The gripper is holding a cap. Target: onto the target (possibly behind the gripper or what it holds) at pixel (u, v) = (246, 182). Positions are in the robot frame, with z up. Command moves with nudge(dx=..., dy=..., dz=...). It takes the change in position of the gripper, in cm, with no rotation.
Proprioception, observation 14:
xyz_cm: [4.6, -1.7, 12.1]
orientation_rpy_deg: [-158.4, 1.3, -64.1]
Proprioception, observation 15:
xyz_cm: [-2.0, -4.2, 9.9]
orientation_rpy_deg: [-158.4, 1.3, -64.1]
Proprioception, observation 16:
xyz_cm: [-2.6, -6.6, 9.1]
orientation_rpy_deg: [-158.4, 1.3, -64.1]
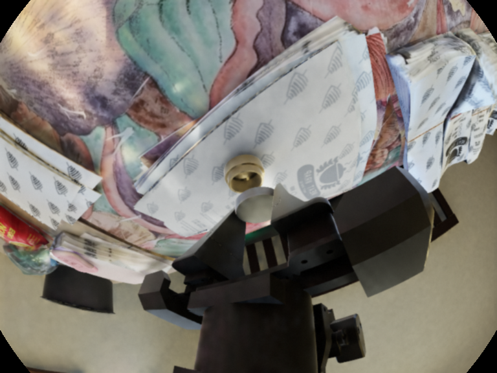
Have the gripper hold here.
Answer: nudge(dx=0.0, dy=0.0, dz=0.0)
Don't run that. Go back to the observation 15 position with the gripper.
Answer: nudge(dx=0.6, dy=2.4, dz=0.8)
